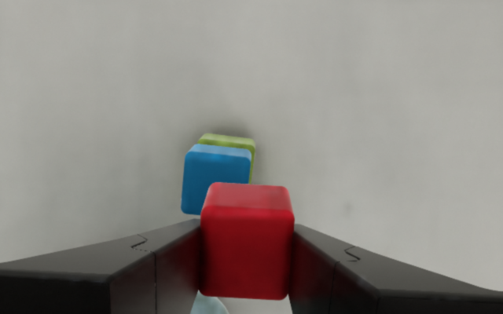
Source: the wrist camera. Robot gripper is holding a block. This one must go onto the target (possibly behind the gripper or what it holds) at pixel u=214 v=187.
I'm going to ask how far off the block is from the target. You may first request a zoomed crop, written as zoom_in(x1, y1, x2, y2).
zoom_in(130, 70, 370, 310)
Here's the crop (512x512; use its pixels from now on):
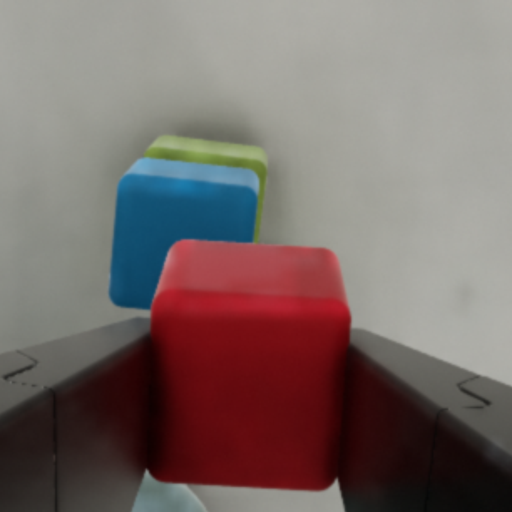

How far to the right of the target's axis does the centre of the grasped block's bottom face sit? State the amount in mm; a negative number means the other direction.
13.4

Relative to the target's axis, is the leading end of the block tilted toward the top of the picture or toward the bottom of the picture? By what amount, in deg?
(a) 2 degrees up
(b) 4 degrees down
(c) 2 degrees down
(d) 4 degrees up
d

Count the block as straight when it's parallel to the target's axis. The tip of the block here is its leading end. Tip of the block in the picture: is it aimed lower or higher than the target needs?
higher

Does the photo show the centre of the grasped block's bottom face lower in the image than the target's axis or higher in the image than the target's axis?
lower

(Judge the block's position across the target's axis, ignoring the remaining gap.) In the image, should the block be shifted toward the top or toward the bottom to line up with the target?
Toward the top

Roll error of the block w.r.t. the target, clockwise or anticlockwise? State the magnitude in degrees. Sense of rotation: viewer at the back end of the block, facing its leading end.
anticlockwise, 3 degrees

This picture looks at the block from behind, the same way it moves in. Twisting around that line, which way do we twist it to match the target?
Clockwise.
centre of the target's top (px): (181, 250)
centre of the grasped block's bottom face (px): (249, 323)
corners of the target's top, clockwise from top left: (119, 177), (256, 192), (241, 321), (107, 305)
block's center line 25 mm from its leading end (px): (246, 397)
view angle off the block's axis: 22 degrees
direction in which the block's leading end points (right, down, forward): [0.01, -0.24, 0.97]

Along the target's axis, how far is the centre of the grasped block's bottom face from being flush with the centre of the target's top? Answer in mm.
Unclear from nearly end-on: about 21 to 41 mm. A look from the side would settle it.
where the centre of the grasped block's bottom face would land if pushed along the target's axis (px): (253, 263)
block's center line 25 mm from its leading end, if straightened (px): (246, 382)
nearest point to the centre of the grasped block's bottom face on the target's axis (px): (160, 306)
